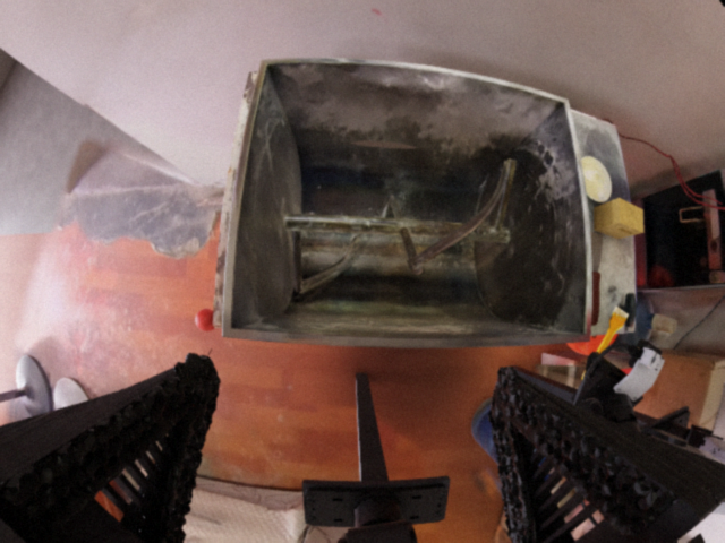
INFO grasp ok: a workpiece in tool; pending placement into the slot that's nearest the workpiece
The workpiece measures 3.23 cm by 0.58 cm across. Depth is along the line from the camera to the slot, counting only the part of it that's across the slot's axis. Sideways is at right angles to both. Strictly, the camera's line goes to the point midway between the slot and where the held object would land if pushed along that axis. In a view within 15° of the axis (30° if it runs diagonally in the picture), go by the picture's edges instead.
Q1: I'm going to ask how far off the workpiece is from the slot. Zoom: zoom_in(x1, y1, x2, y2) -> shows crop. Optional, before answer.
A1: zoom_in(530, 210, 710, 390)
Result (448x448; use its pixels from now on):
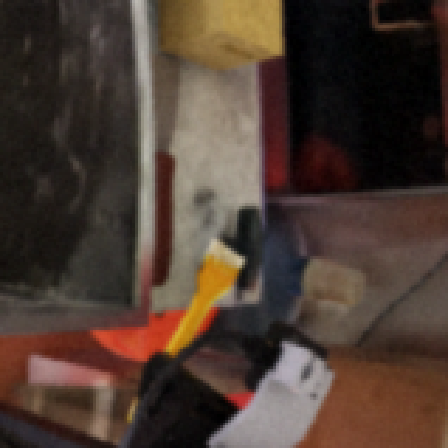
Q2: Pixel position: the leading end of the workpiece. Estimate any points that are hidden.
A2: (229,249)
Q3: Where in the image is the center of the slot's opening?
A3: (238,51)
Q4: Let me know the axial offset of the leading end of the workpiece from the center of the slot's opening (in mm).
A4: 129.0
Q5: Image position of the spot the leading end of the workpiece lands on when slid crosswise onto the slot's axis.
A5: (228,249)
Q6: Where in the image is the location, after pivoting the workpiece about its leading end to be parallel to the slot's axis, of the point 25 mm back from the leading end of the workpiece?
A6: (224,288)
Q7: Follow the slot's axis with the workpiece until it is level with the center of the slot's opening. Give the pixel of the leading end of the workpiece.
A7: (239,50)
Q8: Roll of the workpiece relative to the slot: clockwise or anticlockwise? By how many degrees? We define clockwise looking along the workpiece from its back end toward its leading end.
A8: Can't tell exactly from this view: probably between 7° clockwise and 22° anticlockwise. I'd look again from closer, or from another side.
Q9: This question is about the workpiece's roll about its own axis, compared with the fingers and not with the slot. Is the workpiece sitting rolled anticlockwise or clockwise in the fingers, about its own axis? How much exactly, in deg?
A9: Hard to tell from this view: somewhere between 9° clockwise and 20° anticlockwise. A closer look or another angle would help.
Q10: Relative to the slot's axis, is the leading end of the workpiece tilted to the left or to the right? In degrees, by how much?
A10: 21° right
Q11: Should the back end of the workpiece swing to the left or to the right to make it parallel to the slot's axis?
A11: right
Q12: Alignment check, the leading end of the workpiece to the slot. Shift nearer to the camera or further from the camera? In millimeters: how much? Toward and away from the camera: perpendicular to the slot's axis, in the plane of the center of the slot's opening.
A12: Hard to tell from this view: probably between 14.0 mm nearer and 11.0 mm further. I'd look again from closer, or from another side.
